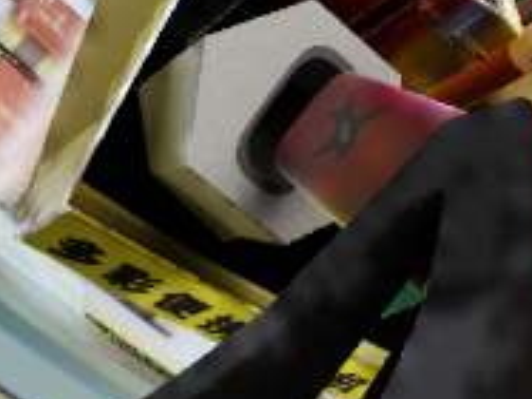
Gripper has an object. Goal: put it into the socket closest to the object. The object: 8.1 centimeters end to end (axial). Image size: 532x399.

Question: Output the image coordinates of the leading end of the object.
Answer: (321, 125)
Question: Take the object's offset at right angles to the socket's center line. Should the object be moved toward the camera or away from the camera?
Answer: toward the camera
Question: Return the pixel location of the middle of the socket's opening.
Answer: (300, 119)
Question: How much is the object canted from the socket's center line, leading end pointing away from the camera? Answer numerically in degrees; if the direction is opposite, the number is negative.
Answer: 6
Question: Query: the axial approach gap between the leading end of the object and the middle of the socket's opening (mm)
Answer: 5.9 mm
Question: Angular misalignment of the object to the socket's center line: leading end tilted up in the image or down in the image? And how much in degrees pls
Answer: up, 15 degrees
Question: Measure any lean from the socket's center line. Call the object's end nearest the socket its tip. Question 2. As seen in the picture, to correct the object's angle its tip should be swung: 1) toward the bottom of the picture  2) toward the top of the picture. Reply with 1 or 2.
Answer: 1
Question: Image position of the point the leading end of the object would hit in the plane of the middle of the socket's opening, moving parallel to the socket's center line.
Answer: (309, 127)
